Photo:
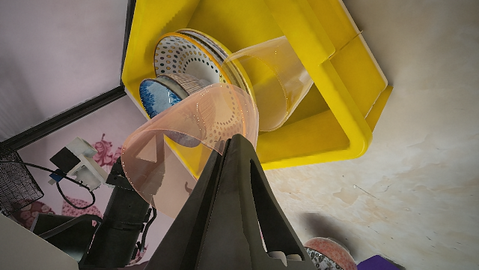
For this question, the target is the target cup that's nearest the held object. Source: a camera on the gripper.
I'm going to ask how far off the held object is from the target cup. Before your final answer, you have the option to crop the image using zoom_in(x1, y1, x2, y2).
zoom_in(110, 0, 380, 270)
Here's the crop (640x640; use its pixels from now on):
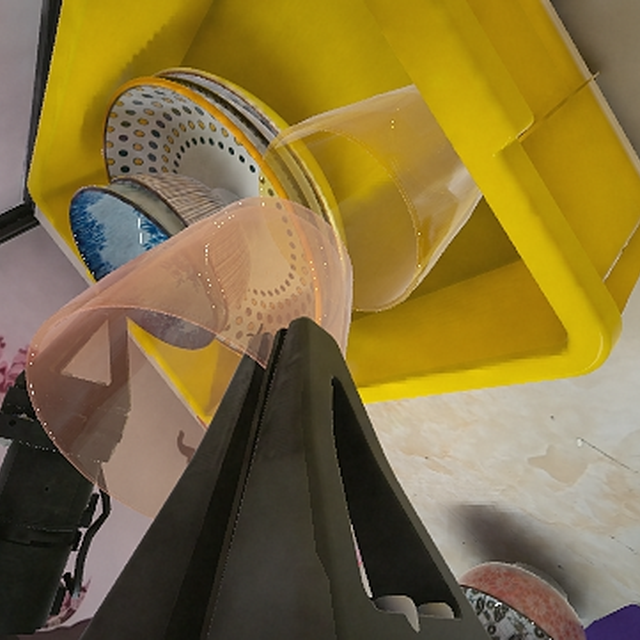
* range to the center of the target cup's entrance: 22.5 cm
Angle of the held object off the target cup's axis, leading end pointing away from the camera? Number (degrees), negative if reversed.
24
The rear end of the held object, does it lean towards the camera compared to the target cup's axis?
yes
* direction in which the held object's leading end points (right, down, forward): [0.26, -0.55, 0.79]
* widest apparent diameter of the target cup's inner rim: 195 px
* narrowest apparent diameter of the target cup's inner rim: 130 px
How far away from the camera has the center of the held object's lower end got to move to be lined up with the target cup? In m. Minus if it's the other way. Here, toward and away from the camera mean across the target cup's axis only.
-0.007
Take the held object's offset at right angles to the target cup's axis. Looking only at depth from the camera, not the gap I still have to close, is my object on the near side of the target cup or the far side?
It's on the far side.
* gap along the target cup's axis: 0.030 m
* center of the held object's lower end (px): (276, 270)
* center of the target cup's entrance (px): (332, 226)
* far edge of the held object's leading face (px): (231, 311)
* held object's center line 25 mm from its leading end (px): (254, 304)
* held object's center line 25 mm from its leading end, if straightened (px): (230, 304)
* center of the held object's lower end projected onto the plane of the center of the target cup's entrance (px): (324, 234)
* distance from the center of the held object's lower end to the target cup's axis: 0.007 m
